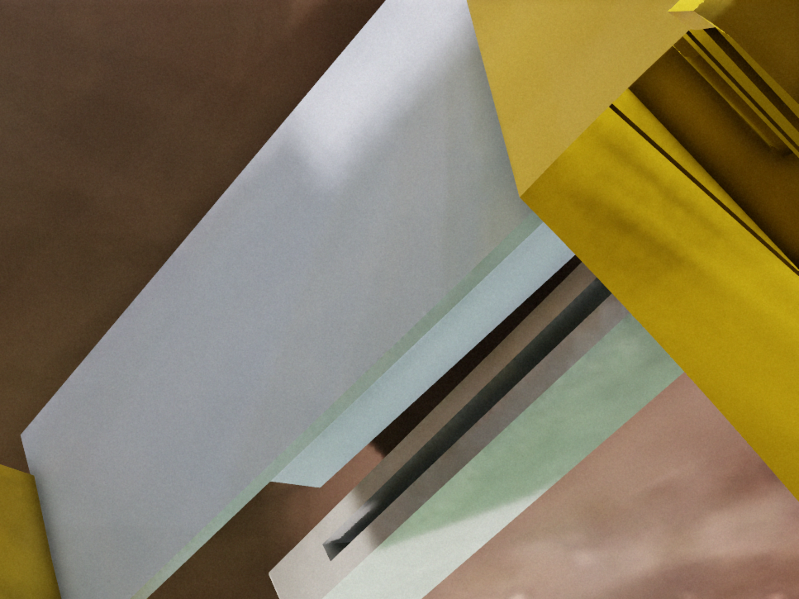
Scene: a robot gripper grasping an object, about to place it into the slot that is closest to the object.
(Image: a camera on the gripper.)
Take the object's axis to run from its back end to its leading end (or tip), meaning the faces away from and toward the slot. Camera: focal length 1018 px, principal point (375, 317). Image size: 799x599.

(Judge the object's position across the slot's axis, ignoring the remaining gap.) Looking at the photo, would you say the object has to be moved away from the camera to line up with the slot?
Yes
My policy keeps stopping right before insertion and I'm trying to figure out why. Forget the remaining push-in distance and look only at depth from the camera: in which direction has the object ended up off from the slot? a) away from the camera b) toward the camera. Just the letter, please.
b
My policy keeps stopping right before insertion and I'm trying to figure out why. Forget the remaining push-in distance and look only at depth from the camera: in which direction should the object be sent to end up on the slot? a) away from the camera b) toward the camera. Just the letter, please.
a
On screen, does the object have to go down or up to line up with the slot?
Down
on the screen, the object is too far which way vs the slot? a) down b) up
b
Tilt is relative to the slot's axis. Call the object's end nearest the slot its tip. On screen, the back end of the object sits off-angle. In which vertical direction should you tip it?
Down
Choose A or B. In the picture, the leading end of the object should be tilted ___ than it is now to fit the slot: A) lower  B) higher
B
